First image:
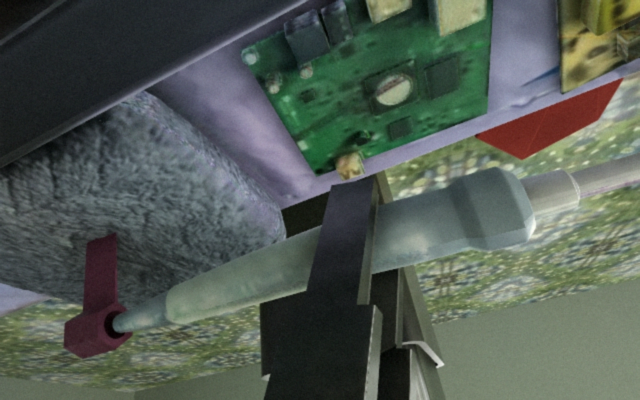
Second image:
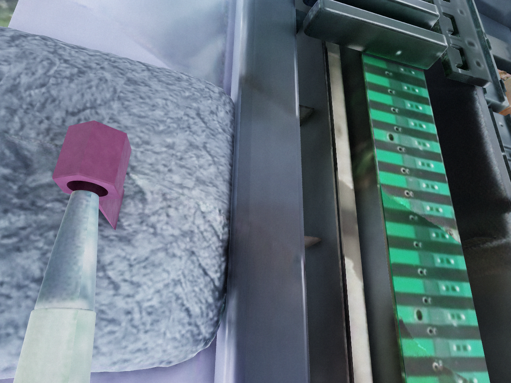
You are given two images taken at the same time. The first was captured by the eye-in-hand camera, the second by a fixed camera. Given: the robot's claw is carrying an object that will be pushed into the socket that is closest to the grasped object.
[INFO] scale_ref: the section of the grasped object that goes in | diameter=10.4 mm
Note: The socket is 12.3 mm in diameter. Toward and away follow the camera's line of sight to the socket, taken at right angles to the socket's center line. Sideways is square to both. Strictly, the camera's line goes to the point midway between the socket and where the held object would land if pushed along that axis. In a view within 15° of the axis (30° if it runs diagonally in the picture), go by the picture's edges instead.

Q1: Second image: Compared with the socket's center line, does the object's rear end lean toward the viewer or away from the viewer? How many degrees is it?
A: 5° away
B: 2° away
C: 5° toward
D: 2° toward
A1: D
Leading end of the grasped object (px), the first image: [120, 323]
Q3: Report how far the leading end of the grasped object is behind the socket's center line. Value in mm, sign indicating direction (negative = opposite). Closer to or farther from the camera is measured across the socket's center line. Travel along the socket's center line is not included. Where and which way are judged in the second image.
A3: -0.1
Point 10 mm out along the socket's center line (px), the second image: [79, 218]
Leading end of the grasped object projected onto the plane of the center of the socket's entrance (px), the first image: [116, 324]
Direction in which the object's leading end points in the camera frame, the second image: [-0.01, -0.91, 0.42]
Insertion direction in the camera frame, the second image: [0.05, -0.91, 0.41]
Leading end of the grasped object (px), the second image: [85, 194]
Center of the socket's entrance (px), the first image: [116, 324]
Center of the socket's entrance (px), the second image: [87, 189]
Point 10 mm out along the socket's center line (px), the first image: [133, 319]
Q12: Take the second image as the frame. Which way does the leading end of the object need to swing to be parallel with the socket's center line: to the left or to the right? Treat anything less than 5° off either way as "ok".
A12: ok
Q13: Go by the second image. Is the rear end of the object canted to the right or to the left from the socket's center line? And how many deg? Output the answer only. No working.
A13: Right, 3°
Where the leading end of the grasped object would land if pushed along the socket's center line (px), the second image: [87, 188]
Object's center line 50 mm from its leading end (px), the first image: [209, 296]
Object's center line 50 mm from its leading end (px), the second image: [49, 370]
